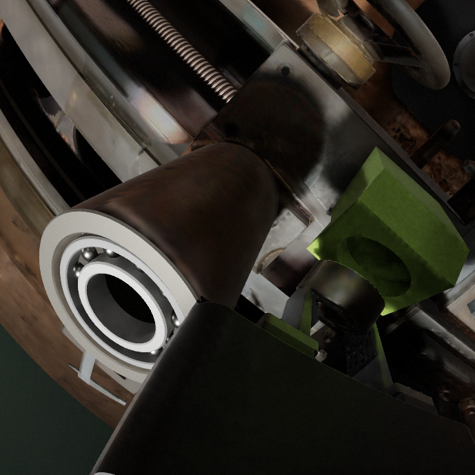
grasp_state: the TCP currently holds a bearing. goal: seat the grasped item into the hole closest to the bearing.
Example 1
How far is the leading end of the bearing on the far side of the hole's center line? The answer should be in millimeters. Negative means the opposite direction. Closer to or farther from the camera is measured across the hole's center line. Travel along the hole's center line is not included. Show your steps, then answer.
Leading end at [350, 285], hole at [372, 268]
Gap along the axis ≈ 22.2 mm
Pushed straight in, it lands at [367, 261]
Its miss has a component of 3.1 px closer to the camera
Scale that way ≈ 0.86 px/mm
Offset = 3.1 / 0.86 = 3.6 mm
Final answer: -3.6

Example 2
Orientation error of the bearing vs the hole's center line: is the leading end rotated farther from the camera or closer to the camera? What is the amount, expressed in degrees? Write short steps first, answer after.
If it were straight, the bearing would be seen about 60° from end-on
It's seen about 70° from end-on
Its back end leans 70 - 60 = 10° farther from the camera, so its leading end points closer to the camera
Final answer: Closer, 10 degrees

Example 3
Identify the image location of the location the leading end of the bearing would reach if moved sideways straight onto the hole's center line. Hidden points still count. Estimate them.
[355, 292]
